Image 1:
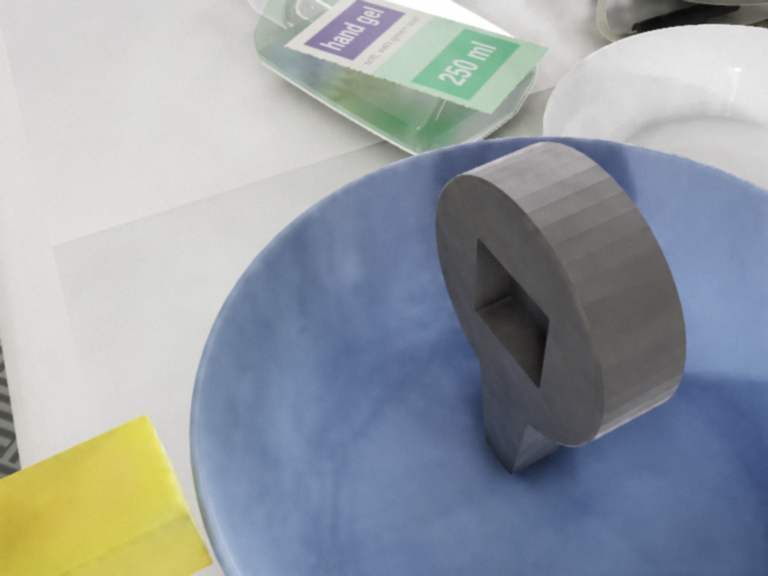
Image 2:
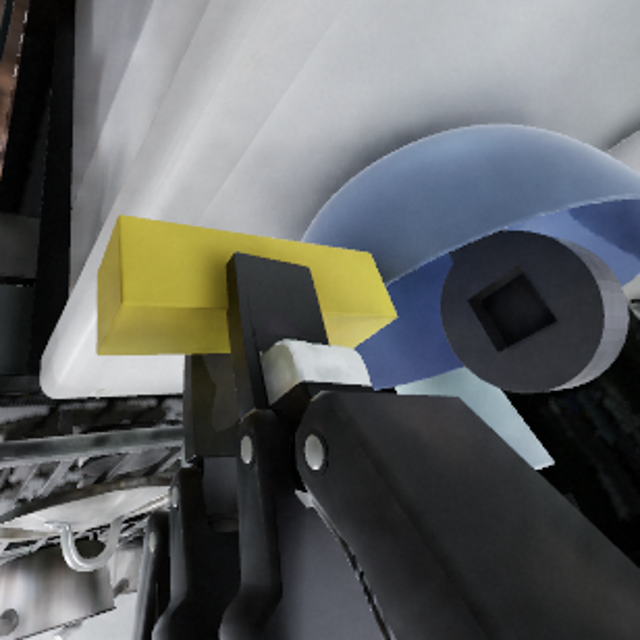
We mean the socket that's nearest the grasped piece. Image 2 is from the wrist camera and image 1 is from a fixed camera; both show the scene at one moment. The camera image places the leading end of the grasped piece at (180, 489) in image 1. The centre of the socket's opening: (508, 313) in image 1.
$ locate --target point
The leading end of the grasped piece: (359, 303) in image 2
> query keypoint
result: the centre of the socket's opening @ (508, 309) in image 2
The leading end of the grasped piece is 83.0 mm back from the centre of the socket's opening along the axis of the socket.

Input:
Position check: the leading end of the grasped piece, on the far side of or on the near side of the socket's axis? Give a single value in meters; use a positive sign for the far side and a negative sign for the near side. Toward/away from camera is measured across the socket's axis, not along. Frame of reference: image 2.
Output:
0.0037
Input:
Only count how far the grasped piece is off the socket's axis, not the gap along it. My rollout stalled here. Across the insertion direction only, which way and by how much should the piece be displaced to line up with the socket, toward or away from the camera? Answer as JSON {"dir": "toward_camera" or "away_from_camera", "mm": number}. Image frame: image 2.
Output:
{"dir": "toward_camera", "mm": 3.7}
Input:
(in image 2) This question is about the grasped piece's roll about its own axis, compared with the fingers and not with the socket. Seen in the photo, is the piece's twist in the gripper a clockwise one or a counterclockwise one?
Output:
It's a clockwise twist.
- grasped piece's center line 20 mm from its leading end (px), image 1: (87, 533)
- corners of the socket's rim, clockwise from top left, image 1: (477, 236), (549, 318), (539, 390), (474, 309)
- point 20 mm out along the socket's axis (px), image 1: (434, 348)
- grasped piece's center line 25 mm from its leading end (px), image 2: (298, 299)
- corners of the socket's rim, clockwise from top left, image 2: (467, 300), (518, 265), (557, 320), (497, 352)
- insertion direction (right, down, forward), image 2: [0.85, 0.10, 0.52]
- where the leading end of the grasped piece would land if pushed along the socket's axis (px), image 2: (499, 309)
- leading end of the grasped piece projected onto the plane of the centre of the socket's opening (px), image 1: (515, 328)
